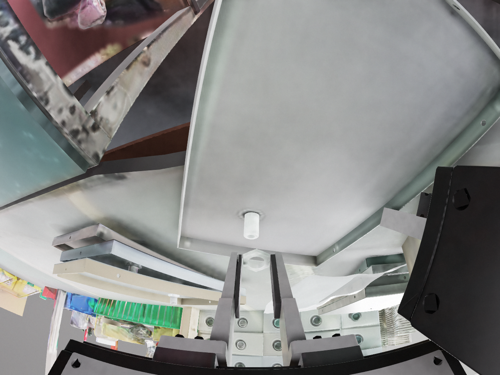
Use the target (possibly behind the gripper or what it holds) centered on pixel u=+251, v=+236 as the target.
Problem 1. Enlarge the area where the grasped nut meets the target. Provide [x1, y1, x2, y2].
[200, 200, 300, 300]
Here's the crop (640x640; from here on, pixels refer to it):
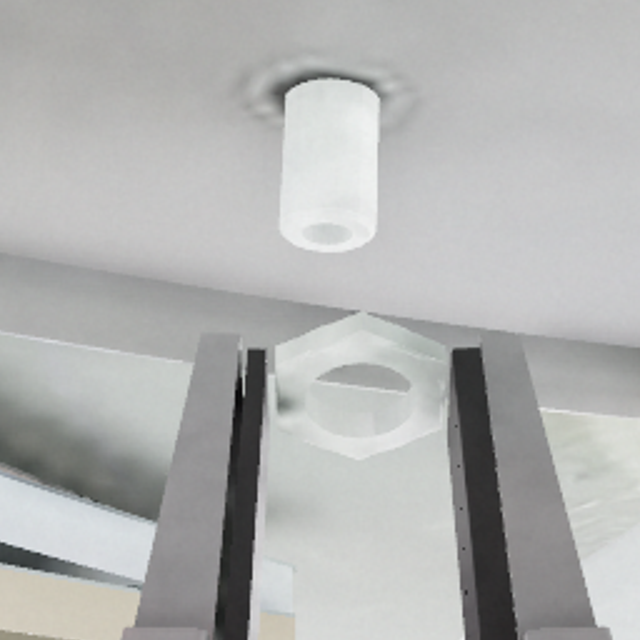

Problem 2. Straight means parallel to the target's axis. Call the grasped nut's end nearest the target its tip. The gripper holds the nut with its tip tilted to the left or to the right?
The tip is tilted to the left.

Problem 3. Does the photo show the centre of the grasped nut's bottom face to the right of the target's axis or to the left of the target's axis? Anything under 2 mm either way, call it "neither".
Right

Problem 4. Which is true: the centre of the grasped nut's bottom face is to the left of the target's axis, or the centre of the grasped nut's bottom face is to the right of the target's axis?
Right

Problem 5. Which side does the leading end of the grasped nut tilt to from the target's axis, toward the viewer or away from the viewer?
Away

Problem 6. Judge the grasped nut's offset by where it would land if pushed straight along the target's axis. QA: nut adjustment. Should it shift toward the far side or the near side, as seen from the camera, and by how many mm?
Far side, 8 mm

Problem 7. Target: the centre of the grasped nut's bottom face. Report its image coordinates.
(359, 376)

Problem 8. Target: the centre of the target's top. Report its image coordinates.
(327, 234)

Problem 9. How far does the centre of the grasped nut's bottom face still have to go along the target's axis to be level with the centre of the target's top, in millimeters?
20 mm

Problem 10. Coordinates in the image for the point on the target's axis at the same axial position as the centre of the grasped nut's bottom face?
(320, 398)

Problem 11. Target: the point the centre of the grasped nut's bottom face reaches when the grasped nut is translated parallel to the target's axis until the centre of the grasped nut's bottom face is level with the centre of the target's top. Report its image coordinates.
(364, 206)
